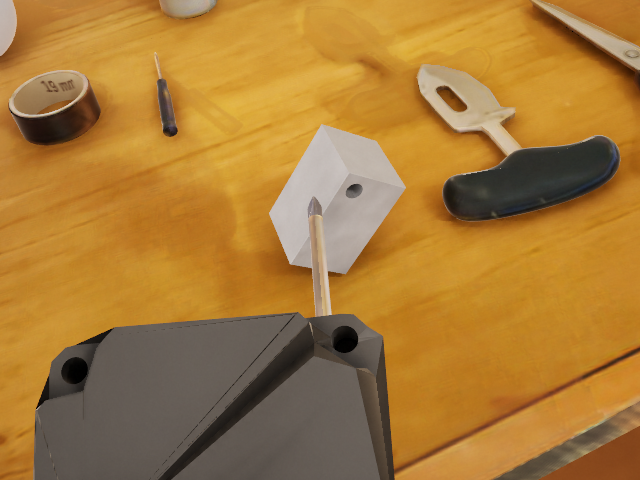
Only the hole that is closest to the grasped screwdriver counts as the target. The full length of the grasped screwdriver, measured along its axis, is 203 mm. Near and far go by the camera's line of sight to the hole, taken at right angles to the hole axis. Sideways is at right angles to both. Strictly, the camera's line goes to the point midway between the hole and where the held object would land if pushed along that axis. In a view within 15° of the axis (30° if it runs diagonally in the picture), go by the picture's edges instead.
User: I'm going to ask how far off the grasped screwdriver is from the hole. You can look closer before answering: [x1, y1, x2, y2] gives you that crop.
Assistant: [210, 110, 410, 310]
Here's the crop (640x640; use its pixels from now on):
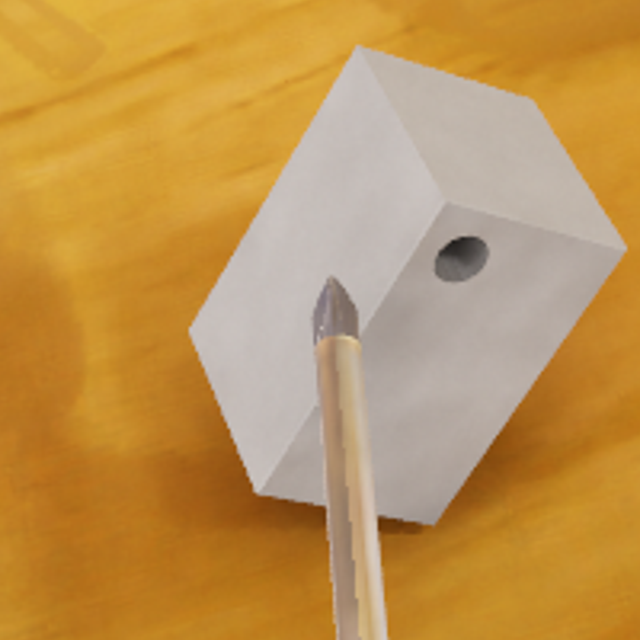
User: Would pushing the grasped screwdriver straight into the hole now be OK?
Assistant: Not yet. Swing the grasped screwdriver's rear end 16° to the right and 4° toward the viewer, pivoting on its leading end. Move the grasped screwdriver 13.6 mm to the right and 10.3 mm away from the viewer. Then push it straight in.
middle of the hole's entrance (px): [461, 259]
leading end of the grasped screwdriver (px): [331, 277]
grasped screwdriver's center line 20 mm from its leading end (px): [344, 426]
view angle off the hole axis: 45°
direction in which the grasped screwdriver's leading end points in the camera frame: [-0.07, -0.80, 0.59]
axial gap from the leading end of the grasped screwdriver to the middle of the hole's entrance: 3.3 mm
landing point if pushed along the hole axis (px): [322, 258]
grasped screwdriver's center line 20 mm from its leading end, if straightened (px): [391, 399]
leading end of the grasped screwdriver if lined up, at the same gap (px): [471, 278]
